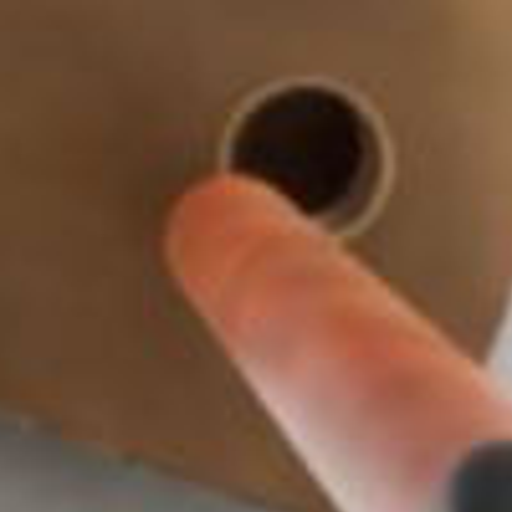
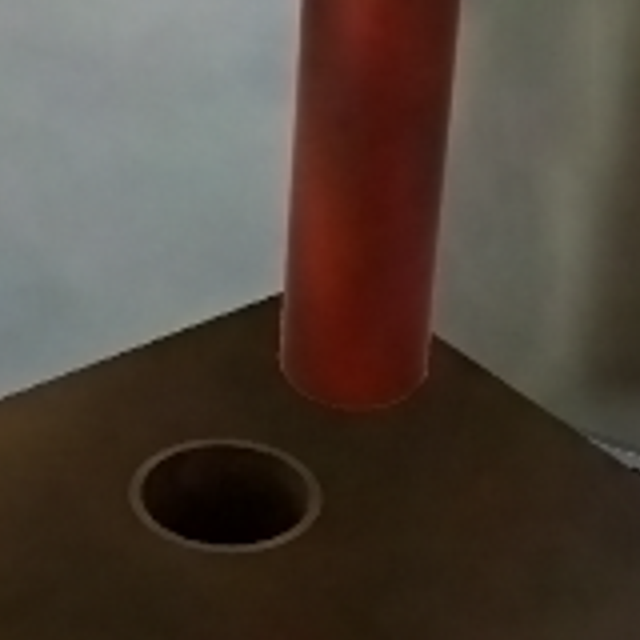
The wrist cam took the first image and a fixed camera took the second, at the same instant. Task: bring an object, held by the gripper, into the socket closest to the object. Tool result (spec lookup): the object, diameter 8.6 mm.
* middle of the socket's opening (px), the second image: (225, 494)
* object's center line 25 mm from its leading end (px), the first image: (268, 281)
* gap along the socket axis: 9 mm
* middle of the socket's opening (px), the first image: (306, 163)
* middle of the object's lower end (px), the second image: (352, 368)
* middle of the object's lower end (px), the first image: (232, 242)
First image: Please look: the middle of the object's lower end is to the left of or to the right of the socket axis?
left
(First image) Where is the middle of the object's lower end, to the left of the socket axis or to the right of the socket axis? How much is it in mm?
6 mm left
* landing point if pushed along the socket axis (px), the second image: (343, 492)
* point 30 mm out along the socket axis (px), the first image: (361, 214)
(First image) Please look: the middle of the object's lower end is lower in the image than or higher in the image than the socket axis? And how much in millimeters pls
4 mm lower
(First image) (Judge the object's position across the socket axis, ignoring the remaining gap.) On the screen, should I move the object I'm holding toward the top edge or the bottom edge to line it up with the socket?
top
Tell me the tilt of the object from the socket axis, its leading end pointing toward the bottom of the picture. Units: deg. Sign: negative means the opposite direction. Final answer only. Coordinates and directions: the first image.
1.4
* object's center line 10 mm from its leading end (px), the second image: (364, 223)
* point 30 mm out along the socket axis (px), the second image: (250, 42)
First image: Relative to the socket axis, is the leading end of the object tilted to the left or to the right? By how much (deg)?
0.6 degrees right
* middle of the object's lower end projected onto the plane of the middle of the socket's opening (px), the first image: (220, 226)
